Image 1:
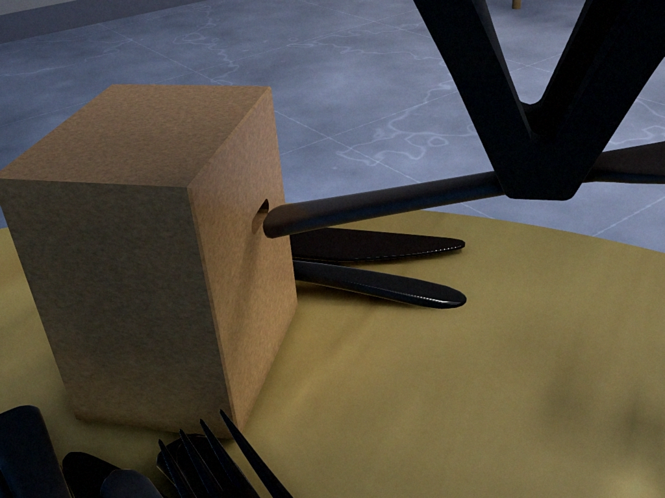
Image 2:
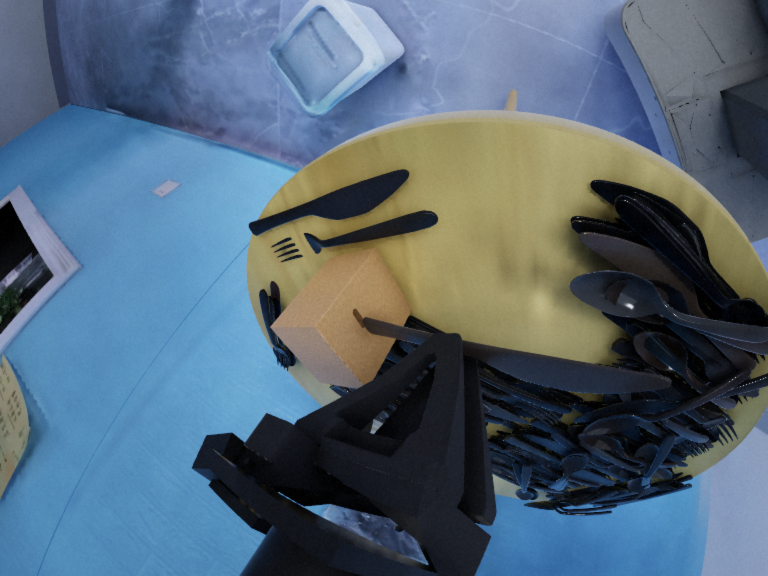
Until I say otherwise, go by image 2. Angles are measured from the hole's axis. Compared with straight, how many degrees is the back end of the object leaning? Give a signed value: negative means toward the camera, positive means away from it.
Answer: -10°
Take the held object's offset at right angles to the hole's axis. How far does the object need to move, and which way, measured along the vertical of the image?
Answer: 4 mm toward the top
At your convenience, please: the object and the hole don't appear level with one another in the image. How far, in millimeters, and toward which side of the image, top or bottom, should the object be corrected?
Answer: Toward the top, 4 mm
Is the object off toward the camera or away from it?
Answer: away
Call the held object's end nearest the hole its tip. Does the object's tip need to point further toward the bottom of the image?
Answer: Yes
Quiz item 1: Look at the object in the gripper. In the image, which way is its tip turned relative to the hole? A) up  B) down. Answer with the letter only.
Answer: A
